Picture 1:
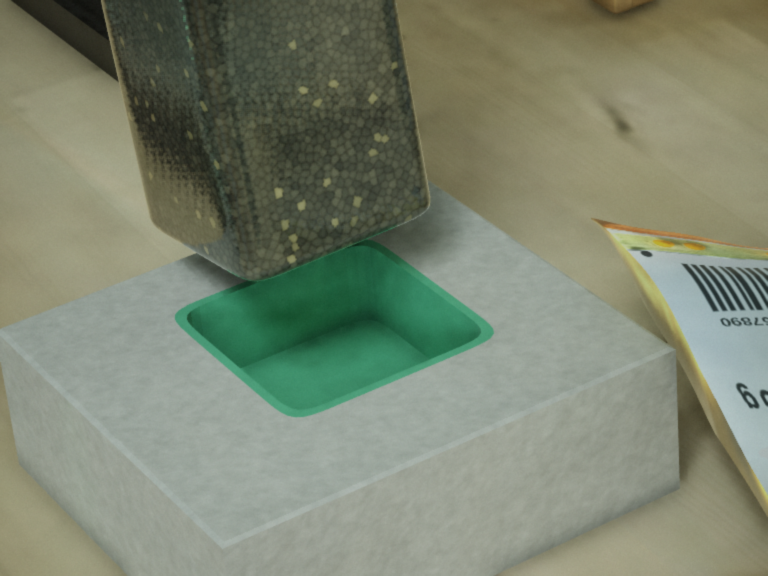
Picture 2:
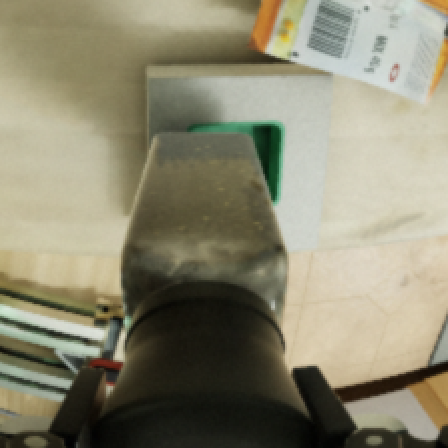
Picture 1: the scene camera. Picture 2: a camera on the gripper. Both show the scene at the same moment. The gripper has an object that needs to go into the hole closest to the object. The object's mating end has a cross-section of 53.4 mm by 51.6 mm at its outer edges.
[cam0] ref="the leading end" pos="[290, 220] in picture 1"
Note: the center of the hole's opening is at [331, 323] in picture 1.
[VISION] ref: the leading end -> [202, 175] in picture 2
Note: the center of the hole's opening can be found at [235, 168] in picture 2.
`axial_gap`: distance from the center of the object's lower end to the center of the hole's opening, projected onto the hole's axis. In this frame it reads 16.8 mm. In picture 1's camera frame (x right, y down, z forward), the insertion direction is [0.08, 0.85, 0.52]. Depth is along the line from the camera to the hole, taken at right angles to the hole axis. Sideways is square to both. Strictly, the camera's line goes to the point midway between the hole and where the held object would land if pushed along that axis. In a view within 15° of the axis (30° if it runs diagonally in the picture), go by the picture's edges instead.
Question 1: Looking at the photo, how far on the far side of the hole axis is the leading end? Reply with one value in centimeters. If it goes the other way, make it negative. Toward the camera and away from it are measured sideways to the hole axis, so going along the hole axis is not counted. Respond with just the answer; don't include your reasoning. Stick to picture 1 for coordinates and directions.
2.06

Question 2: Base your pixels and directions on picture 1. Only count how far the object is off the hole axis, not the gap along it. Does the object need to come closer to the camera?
Yes.

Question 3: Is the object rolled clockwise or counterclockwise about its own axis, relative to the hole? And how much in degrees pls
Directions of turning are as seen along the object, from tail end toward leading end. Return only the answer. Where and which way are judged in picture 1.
0°

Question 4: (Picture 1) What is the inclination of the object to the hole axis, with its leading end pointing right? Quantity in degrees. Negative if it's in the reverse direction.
5

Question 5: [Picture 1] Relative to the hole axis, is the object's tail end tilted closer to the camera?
No
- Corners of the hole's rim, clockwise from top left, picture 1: [177, 314], [364, 240], [491, 333], [295, 415]
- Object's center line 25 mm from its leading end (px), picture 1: [271, 122]
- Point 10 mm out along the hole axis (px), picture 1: [328, 287]
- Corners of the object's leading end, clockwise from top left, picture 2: [153, 131], [252, 131], [248, 215], [155, 214]
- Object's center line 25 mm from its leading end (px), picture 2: [202, 195]
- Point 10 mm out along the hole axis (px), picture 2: [238, 174]
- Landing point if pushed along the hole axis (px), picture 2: [198, 164]
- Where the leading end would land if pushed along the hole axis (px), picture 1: [297, 281]

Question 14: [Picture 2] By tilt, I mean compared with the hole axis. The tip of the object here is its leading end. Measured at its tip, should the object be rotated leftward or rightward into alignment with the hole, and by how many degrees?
Leftward, 8°
